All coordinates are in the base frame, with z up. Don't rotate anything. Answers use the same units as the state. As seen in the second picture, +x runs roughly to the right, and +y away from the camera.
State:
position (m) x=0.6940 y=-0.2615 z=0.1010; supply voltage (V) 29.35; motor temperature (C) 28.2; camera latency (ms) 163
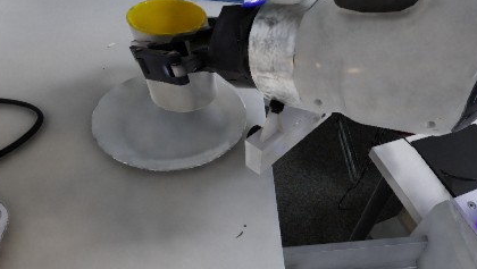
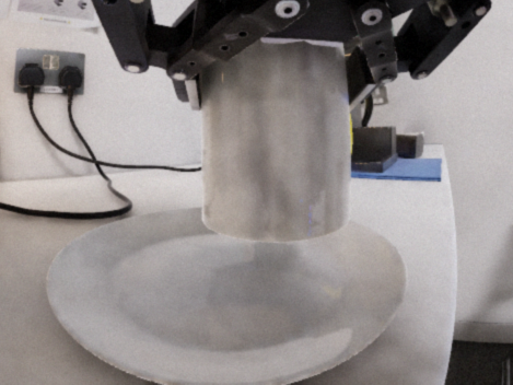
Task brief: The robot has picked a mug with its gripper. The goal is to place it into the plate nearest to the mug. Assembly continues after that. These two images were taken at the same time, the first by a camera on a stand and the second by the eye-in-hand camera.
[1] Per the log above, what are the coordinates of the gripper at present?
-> x=0.6940 y=-0.2615 z=0.1010
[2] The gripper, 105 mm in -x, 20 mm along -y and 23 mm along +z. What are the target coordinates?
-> x=0.5890 y=-0.2815 z=0.1240
